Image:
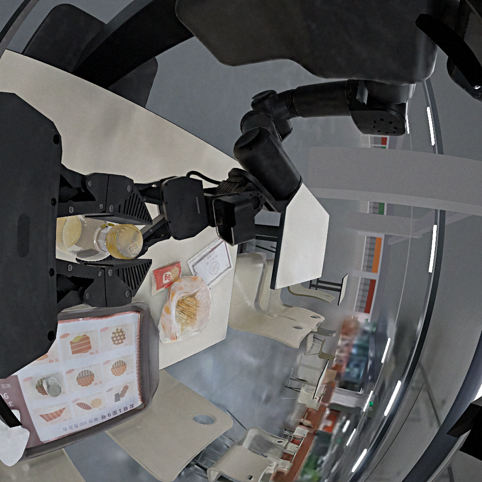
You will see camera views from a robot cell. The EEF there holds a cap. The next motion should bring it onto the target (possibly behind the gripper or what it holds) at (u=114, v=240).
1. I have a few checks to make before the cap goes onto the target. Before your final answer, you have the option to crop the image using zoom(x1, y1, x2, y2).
zoom(60, 190, 160, 290)
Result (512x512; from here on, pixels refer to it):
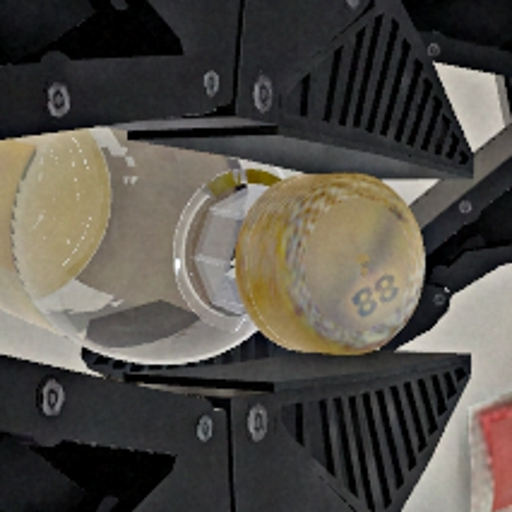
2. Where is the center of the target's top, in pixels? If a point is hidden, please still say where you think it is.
(281, 259)
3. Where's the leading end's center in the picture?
(307, 262)
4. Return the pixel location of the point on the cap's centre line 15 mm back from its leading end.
(353, 264)
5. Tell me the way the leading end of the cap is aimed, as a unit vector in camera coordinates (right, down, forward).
[-0.88, -0.01, 0.48]
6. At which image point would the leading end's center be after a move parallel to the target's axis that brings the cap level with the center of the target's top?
(270, 255)
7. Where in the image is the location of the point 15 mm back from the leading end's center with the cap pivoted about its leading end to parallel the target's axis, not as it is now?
(351, 271)
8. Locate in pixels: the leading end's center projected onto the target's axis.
(317, 267)
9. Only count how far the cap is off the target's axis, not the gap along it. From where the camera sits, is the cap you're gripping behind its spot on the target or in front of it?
In front
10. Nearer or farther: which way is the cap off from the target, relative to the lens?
Nearer
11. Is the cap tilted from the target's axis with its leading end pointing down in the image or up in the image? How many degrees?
Down, 5°
